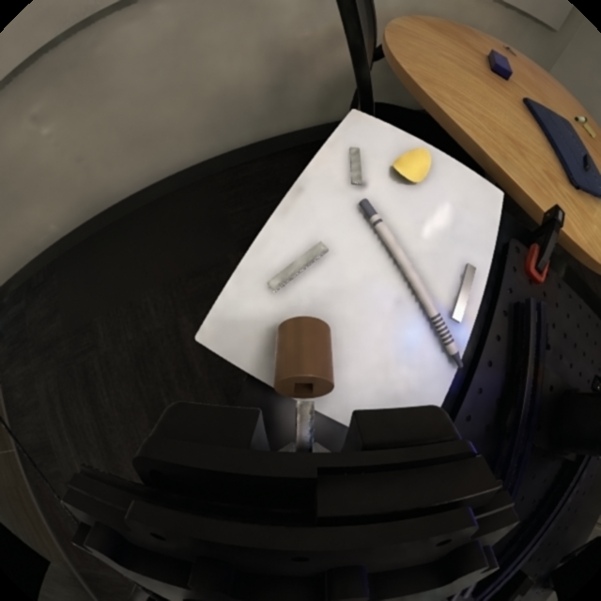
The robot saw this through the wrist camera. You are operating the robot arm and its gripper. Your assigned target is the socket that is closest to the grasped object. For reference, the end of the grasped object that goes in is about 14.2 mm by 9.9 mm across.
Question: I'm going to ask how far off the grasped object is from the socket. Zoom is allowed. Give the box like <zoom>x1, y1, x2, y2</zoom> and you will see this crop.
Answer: <zoom>260, 360, 370, 470</zoom>
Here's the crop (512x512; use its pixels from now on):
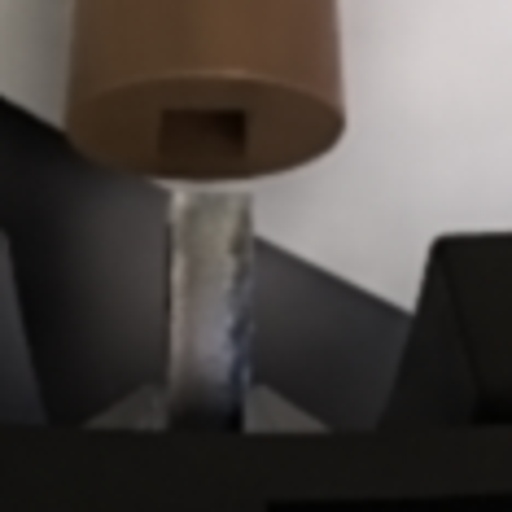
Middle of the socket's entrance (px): (204, 134)
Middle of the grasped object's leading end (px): (209, 194)
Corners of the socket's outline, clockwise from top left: (160, 108), (255, 110), (245, 157), (157, 155)
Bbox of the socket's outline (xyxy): [157, 108, 255, 157]
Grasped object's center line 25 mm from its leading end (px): (205, 386)
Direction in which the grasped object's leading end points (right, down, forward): [0.02, -0.91, 0.41]
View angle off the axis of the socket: 67 deg
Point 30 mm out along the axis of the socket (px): (204, 353)
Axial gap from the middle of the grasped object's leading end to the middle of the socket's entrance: 9 mm
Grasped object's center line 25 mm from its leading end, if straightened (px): (209, 383)
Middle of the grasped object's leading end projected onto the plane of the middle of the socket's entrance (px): (209, 129)
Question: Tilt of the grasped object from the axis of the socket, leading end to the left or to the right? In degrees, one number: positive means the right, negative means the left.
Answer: +1
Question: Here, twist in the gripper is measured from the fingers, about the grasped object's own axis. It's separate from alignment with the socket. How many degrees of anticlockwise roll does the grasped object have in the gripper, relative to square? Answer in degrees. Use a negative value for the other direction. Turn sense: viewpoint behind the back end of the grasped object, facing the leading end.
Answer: -3
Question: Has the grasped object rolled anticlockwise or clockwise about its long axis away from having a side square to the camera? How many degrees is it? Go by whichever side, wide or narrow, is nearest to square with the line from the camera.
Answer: Clockwise, 3 deg
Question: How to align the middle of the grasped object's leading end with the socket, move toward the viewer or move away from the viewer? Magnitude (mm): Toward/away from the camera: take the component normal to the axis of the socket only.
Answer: Away, 2 mm
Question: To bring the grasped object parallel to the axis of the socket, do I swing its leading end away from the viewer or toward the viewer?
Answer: Away
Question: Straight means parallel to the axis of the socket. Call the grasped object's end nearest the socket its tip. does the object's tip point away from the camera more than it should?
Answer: no
